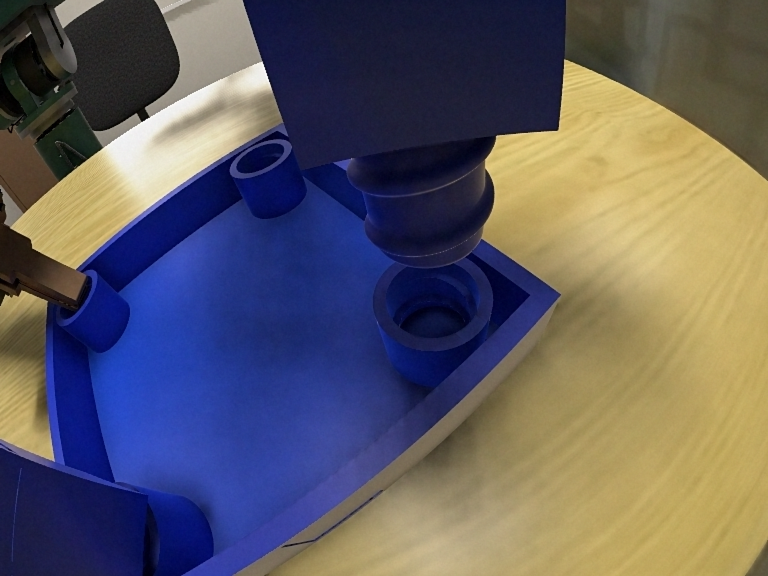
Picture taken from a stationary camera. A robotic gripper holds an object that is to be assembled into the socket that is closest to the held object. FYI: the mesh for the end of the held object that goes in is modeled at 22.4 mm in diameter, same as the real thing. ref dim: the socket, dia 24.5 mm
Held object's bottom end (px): [427, 229]
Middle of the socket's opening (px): [432, 296]
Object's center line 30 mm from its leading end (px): [406, 67]
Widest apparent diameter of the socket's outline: 94 px
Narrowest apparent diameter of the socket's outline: 78 px
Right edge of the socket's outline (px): [479, 293]
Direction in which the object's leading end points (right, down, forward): [0.16, 0.63, 0.76]
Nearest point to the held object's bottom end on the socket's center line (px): [426, 210]

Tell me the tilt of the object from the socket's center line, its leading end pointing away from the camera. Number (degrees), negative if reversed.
-4

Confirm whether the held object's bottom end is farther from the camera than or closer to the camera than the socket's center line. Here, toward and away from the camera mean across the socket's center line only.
Closer

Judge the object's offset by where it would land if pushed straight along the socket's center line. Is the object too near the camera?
Yes
